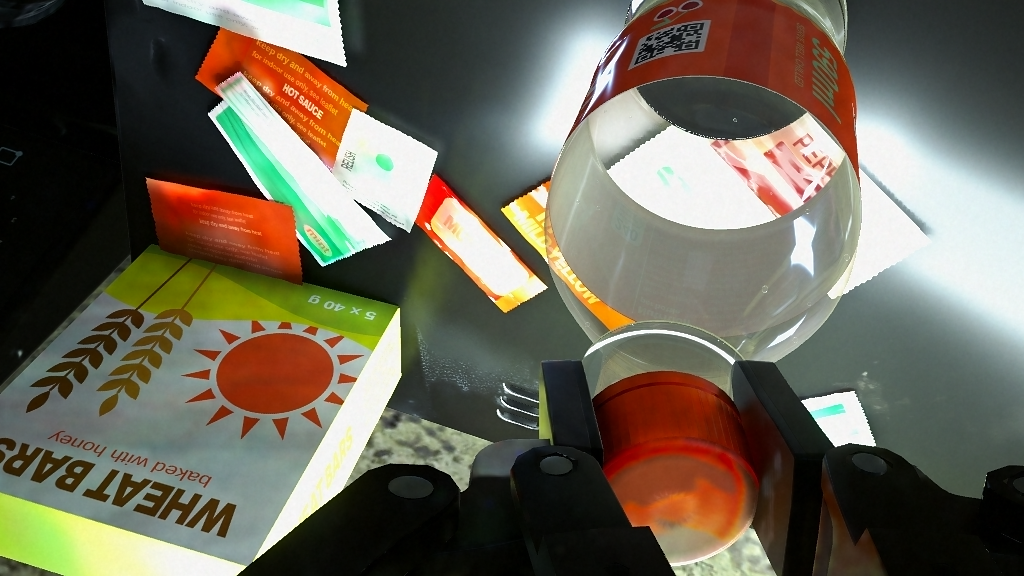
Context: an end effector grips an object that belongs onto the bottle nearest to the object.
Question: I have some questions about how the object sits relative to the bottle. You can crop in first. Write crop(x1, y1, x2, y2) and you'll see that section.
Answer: crop(560, 286, 850, 576)
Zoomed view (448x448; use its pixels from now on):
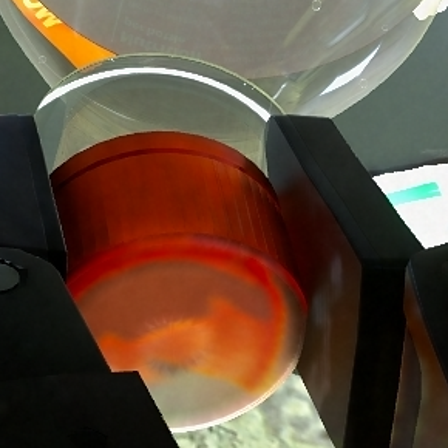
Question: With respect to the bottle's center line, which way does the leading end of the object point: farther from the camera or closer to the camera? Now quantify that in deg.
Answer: farther, 7°
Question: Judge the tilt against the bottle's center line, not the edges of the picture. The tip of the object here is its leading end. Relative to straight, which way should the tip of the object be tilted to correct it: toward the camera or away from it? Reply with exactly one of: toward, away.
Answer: toward
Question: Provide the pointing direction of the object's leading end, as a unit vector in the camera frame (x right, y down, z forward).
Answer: [0.01, -0.53, 0.85]
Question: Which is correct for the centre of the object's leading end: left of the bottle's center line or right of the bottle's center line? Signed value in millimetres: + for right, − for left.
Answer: -0.1
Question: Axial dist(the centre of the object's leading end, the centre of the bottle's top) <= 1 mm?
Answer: no
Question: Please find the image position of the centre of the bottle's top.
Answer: (163, 169)
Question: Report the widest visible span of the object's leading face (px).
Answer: 262 px
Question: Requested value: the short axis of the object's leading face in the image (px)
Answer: 196 px
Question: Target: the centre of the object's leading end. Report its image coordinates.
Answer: (150, 235)
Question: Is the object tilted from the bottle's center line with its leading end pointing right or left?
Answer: left
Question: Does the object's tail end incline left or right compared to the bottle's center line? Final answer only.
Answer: right
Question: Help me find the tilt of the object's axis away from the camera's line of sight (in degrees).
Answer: 42°
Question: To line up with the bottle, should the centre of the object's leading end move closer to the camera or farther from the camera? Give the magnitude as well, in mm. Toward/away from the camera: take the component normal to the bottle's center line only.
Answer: closer, 0.4 mm
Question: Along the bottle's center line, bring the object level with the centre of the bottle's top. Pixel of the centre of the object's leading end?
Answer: (162, 171)
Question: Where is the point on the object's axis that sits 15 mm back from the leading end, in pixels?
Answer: (169, 331)
